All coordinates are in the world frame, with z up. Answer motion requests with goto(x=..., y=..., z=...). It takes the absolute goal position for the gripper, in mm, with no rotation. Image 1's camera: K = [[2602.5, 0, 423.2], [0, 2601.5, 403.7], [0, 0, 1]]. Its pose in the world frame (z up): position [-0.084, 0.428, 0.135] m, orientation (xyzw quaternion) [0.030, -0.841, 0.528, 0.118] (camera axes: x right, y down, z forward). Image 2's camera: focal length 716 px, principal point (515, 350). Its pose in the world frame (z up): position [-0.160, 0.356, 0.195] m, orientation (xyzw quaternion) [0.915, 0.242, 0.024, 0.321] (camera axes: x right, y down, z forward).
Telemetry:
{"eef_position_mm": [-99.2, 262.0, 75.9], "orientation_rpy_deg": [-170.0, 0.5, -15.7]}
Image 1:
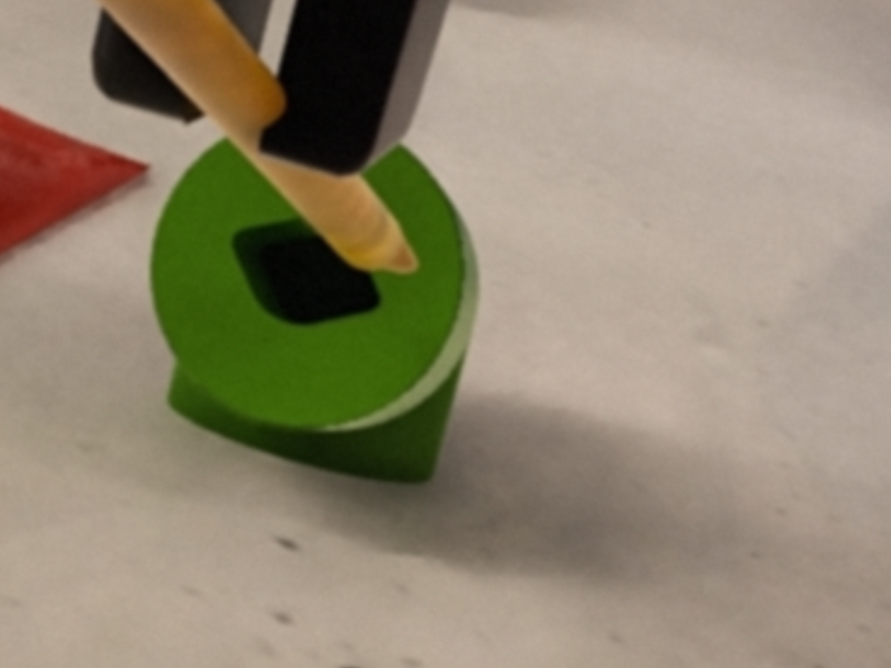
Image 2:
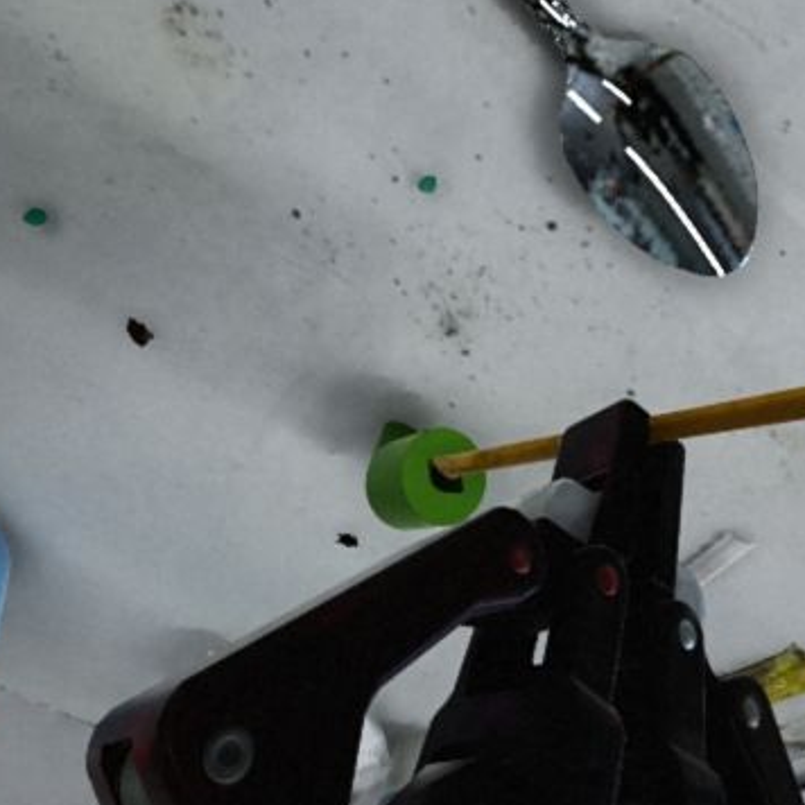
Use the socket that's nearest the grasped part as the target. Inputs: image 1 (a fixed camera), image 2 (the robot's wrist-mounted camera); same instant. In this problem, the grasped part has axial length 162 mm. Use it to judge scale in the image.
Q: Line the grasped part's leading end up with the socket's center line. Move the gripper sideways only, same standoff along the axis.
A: goto(x=-91.1, y=261.4, z=72.4)
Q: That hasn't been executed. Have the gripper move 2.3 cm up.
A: goto(x=-99.2, y=262.0, z=98.9)
